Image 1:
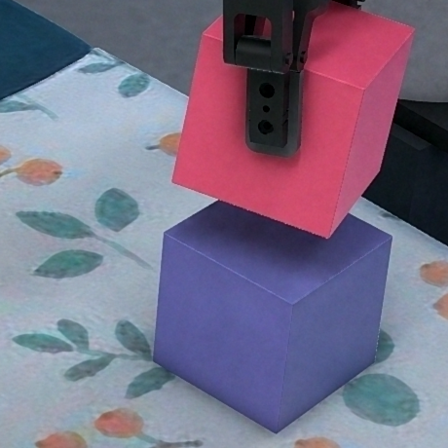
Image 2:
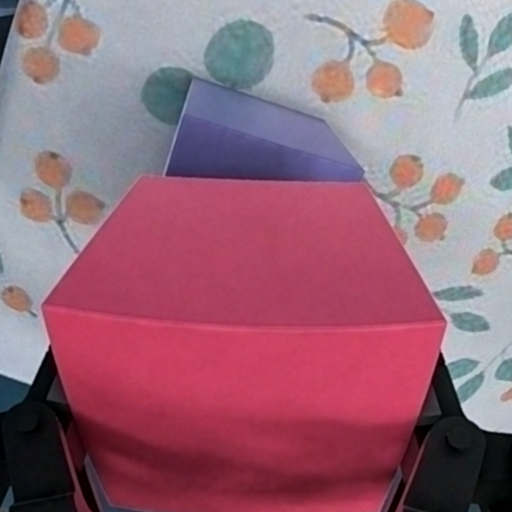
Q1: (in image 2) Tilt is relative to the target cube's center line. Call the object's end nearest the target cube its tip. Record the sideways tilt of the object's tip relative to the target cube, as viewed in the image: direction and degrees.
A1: Right, 5°

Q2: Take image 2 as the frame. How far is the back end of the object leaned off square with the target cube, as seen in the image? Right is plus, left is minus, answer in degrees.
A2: -5°

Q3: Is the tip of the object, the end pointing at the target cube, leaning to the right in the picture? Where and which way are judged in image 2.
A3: Yes

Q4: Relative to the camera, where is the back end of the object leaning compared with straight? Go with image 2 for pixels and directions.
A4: Toward the camera

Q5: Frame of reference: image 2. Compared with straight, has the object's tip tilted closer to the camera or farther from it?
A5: Farther from the camera.

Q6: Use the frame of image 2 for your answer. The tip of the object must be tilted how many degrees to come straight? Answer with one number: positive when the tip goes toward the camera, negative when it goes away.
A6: +4°

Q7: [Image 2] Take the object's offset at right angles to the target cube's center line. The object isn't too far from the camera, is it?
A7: Yes, it is.

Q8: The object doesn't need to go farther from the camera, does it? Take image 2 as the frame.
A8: No, it doesn't.

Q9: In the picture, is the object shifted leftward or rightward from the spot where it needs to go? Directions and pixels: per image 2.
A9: It's shifted leftward.

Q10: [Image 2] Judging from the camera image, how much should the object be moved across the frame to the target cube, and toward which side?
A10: 1 mm toward the right

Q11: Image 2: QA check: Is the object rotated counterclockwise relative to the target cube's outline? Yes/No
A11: Yes

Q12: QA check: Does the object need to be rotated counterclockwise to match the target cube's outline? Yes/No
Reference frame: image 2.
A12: No

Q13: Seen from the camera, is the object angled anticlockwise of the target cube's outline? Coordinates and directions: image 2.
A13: Yes
